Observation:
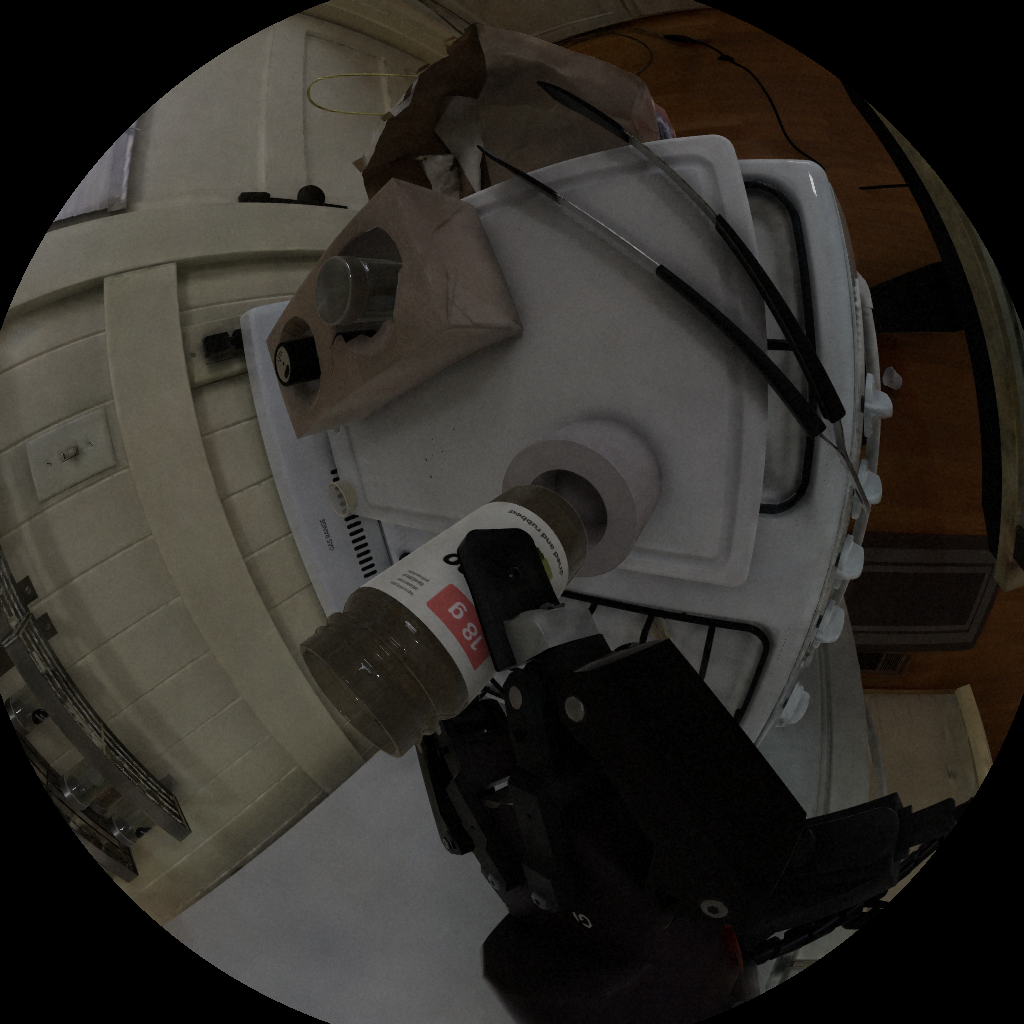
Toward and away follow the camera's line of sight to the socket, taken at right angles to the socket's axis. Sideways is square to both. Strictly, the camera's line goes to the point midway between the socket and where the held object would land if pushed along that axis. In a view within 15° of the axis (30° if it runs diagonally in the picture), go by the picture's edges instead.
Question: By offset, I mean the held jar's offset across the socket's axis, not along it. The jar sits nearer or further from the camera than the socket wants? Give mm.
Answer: Nearer, 15 mm.
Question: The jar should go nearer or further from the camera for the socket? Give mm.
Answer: Further, 15 mm.
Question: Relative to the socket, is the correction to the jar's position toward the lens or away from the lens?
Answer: Away from the lens
